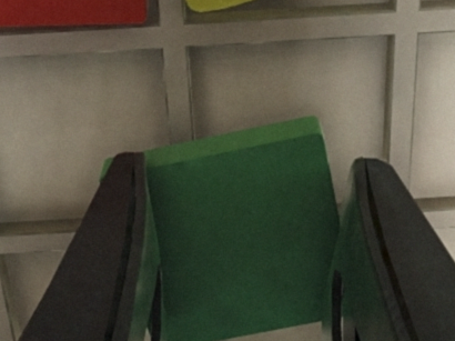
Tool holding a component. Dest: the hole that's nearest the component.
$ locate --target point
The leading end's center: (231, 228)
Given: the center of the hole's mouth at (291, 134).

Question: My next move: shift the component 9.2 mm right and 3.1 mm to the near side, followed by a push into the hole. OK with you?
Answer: No. Roll the component 9° clockwise, as seen from its rear end. Then make that move, and guide it straight in.

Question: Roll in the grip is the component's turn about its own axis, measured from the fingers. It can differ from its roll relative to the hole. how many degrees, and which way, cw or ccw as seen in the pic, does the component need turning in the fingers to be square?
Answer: 14° cw

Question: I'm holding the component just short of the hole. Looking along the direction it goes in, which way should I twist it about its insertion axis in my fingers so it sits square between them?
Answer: Clockwise

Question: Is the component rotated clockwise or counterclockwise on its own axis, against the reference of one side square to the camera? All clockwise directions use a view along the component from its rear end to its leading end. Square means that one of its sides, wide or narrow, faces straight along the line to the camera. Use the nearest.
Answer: counterclockwise
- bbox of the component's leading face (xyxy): [101, 112, 351, 329]
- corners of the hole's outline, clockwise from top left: (186, 47), (394, 35), (385, 213), (199, 224)
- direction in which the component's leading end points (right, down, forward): [-0.02, -0.46, 0.89]
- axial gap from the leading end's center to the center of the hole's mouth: 16.3 mm
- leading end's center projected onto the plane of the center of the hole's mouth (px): (227, 164)
